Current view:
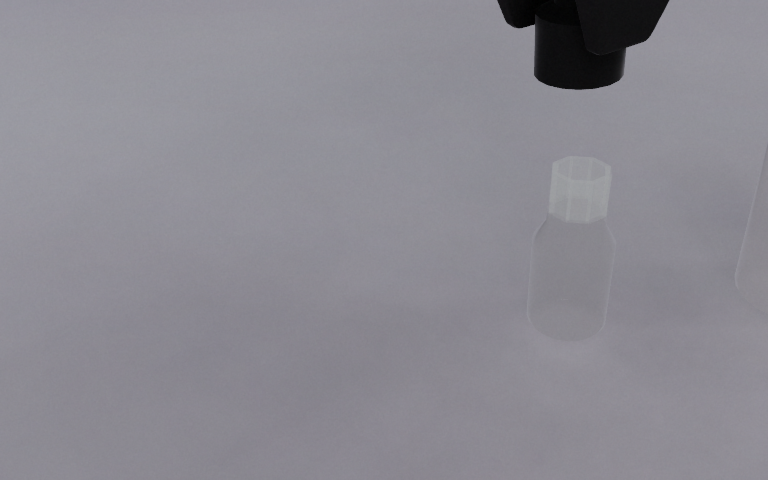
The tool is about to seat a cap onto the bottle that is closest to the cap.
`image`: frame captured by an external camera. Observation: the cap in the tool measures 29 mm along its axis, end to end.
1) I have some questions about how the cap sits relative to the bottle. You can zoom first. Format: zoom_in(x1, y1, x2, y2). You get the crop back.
zoom_in(410, 0, 680, 270)
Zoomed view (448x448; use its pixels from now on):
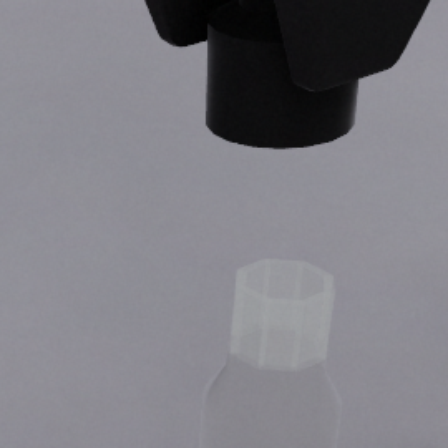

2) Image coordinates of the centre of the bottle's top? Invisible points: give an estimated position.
[285, 280]

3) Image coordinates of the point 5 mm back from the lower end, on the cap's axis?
[281, 82]

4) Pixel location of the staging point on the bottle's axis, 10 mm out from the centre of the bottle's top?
[292, 214]

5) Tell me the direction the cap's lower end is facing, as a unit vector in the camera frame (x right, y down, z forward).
[0.08, 0.82, 0.56]

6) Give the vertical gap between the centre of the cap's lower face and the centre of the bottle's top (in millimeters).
24 mm

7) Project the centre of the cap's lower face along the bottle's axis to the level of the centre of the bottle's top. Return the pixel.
[262, 292]

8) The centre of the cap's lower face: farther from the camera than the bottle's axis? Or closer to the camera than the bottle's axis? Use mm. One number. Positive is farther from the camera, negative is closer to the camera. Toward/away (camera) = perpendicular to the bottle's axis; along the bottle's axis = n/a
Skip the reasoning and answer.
-4

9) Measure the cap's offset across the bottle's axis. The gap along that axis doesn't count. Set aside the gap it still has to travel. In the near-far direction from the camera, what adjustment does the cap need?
Move it farther from the camera.

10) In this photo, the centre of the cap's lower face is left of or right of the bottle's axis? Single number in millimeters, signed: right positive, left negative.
-3

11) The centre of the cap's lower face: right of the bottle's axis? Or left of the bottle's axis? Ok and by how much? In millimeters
Left, 3 mm

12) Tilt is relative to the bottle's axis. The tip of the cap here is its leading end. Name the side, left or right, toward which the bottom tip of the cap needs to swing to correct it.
left

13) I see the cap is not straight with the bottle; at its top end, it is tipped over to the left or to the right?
It is tipped to the left.

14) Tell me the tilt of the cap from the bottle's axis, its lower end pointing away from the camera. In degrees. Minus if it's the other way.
+3

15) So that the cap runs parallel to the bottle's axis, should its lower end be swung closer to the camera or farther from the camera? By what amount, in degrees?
Closer, 3°
